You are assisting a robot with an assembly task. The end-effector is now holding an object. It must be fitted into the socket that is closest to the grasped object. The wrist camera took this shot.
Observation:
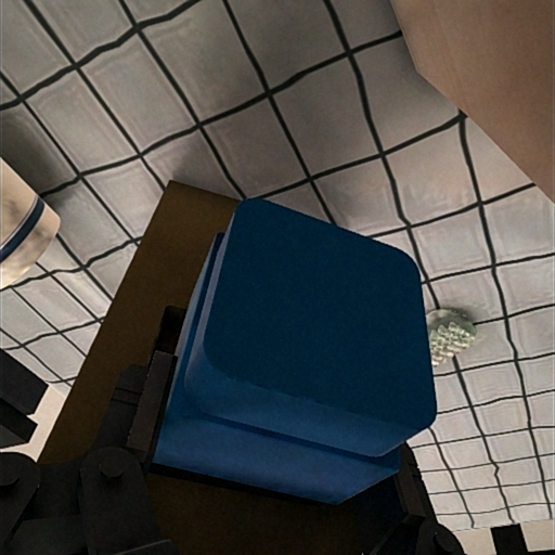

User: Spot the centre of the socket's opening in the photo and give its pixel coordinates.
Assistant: [236, 394]
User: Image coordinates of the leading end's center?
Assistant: [259, 390]
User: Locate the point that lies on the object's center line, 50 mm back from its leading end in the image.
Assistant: [319, 314]
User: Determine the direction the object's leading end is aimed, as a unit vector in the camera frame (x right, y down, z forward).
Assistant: [-0.35, 0.59, 0.72]
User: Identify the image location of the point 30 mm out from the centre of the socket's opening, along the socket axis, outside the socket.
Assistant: [257, 344]
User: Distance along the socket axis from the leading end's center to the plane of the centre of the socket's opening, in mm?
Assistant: 9.0 mm
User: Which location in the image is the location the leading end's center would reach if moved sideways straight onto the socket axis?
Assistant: [241, 380]
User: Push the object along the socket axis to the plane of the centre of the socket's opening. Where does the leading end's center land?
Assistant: [252, 404]
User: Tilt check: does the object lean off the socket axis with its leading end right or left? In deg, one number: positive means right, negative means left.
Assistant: -6
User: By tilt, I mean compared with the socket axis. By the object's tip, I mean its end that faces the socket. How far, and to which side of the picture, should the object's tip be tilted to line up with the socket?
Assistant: 6° to the right
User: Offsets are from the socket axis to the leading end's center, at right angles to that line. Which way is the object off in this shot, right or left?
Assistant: It's off to the right.
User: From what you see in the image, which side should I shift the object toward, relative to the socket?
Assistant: The left
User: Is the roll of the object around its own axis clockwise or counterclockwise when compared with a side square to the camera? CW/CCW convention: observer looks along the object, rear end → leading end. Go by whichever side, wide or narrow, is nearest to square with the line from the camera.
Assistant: Counterclockwise
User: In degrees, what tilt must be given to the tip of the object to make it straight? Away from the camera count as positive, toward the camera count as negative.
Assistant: -5°
